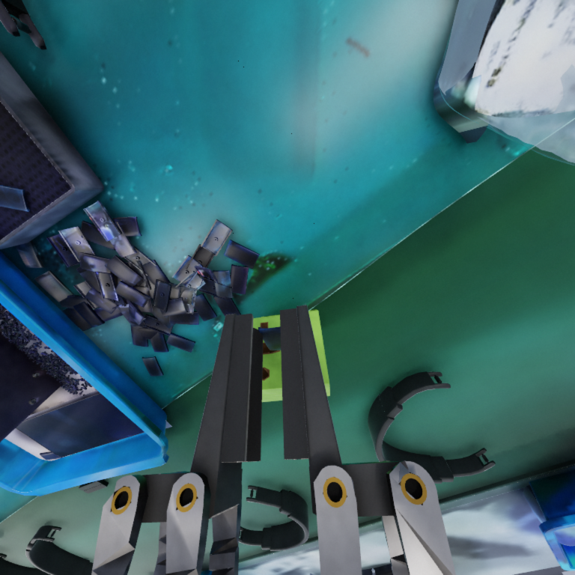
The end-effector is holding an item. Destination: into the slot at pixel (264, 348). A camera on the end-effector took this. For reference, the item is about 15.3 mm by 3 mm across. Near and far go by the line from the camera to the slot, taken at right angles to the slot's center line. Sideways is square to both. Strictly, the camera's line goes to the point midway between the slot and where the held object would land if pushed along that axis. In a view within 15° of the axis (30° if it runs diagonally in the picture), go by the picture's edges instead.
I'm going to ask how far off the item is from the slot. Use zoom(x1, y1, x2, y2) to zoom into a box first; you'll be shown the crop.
zoom(220, 310, 340, 430)
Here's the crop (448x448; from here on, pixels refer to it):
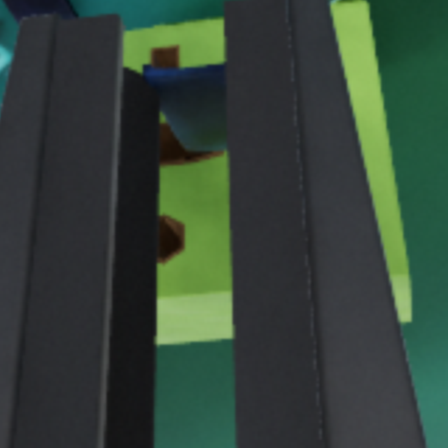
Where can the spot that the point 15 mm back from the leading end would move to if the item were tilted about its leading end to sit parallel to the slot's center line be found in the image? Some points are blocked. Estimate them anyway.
[214, 105]
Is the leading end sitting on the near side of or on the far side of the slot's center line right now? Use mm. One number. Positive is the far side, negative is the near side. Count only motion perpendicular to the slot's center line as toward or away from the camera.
-13.2
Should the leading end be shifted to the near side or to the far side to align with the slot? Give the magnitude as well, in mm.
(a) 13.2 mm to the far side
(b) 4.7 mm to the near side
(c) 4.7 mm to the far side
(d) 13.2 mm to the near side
a
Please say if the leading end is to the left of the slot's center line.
no
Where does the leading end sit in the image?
[232, 143]
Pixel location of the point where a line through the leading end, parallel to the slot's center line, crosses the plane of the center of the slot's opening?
[247, 175]
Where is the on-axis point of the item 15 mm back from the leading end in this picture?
[215, 105]
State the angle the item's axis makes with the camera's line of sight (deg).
23
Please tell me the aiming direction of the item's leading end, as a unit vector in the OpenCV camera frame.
[0.15, 0.58, 0.80]
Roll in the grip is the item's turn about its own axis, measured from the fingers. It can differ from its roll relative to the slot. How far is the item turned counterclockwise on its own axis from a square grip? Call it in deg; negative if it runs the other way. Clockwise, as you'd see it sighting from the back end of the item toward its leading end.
0
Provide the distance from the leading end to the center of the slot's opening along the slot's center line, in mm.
14.9
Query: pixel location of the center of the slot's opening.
[164, 143]
